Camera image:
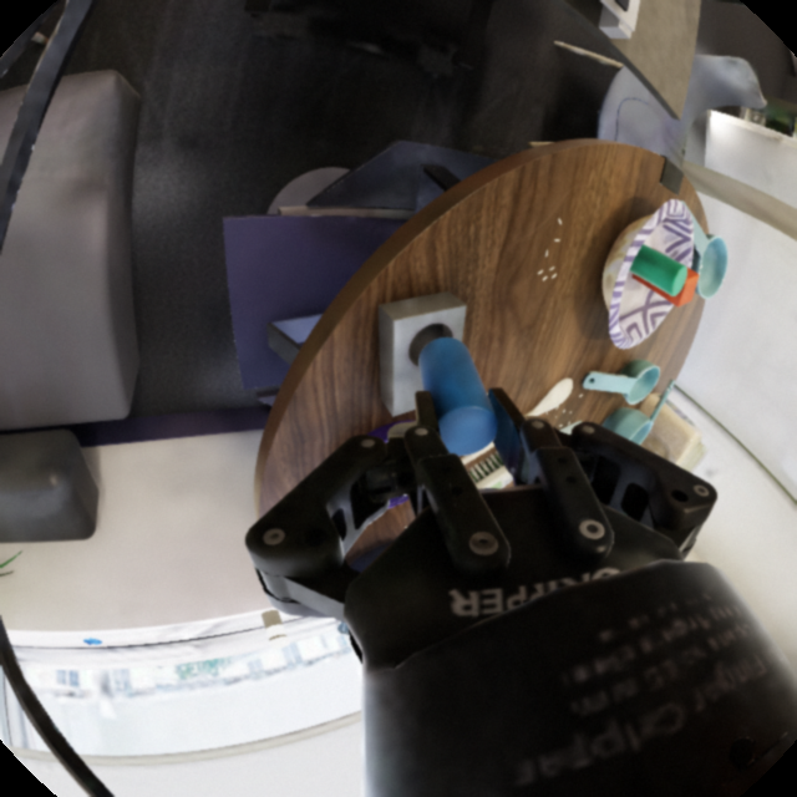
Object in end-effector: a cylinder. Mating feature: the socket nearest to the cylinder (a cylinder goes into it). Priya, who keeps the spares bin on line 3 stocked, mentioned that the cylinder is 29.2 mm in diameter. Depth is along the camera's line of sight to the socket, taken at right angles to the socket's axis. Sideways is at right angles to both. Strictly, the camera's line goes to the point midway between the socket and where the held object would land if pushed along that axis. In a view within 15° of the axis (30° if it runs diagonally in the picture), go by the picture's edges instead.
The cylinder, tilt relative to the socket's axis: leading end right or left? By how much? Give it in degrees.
14° right
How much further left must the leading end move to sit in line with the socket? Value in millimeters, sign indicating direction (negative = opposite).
-0.3
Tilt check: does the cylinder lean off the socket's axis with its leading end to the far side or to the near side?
Far side
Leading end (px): (444, 359)
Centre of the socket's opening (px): (431, 345)
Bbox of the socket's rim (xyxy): [408, 323, 452, 367]
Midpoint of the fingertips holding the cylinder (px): (458, 408)
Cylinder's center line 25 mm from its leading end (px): (452, 385)
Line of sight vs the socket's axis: 45°
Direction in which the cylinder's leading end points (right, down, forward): [-0.06, -0.61, 0.79]
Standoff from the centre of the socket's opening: 14.5 mm
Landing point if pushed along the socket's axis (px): (431, 346)
